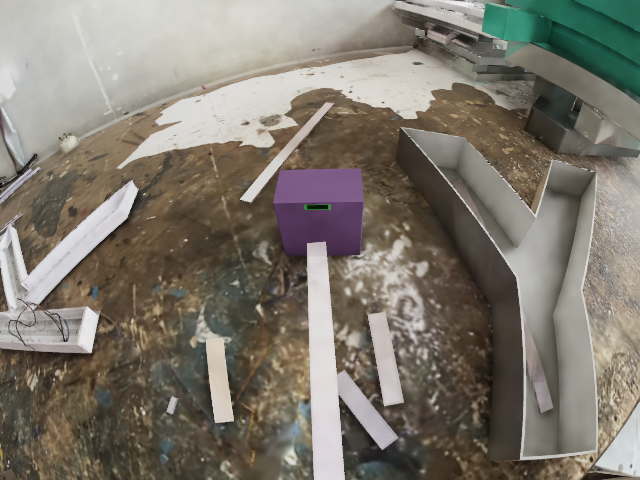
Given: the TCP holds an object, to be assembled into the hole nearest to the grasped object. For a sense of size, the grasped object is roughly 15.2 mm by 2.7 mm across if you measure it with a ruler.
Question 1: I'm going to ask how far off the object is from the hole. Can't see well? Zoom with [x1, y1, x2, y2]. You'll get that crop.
[250, 170, 390, 310]
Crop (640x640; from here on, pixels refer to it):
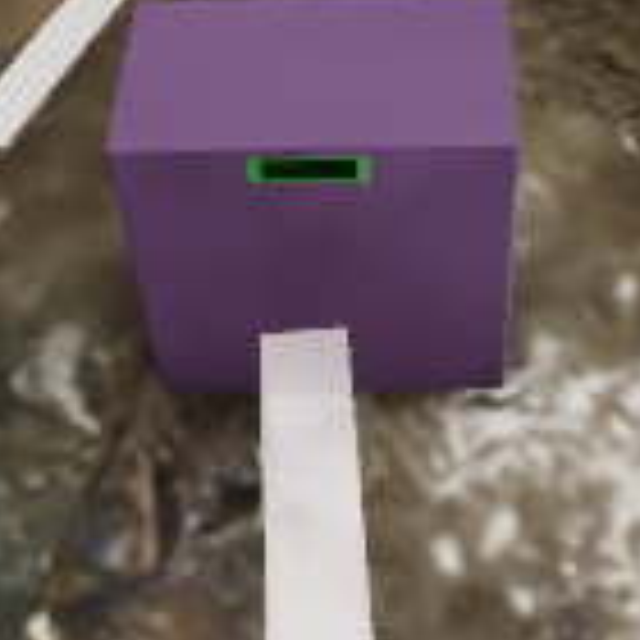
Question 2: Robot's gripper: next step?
Swing the object's back end 4 degrees left and 9 degrees away from the camera, pivoting on its leading end. Shift the object 0.8 mm left and 19.7 mm toward the camera. Then guide it straight in.
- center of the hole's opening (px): [308, 170]
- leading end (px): [304, 336]
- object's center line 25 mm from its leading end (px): [309, 440]
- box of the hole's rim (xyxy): [258, 159, 358, 180]
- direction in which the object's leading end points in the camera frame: [-0.04, -0.67, 0.74]
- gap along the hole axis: 22.0 mm
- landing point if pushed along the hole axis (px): [309, 244]
